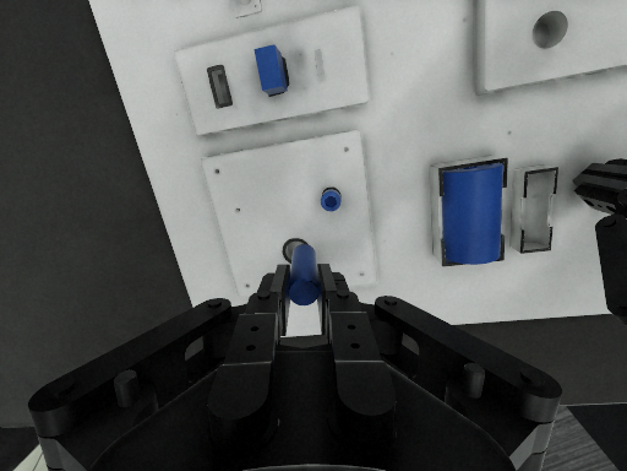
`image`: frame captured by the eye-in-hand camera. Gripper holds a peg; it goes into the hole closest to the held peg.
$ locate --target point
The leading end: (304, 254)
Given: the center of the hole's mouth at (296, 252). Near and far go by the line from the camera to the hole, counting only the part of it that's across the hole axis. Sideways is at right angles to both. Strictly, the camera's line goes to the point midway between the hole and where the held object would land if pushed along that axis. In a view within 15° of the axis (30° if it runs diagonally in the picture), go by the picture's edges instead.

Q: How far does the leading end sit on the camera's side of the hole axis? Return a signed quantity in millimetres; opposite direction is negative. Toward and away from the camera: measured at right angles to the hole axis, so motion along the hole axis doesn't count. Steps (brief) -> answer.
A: Leading end at (304, 254), hole at (296, 252)
Gap along the axis ≈ 15.5 mm
Pushed straight in, it lands at (307, 246)
Its miss has a component of 8.7 px towards the camera
Scale that way ≈ 1.24 px/mm
Offset = 8.7 / 1.24 = 7.0 mm
Answer: 7.0
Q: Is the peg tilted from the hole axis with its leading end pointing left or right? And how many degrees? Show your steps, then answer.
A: Leading end at (304, 254)
30 mm back along its center line: (303, 274)
If it were straight, that would be at (297, 274)
The difference has a component of 6.4 px right
At about 1.7 px/mm, that's 6.4 / 1.7 = 3.8 mm
Its back end leans asin(3.8 / 30) = 7° that way, so its leading end points left
Answer: 7 degrees left
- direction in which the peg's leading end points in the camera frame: [-0.02, -0.33, 0.94]
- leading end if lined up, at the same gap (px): (293, 260)
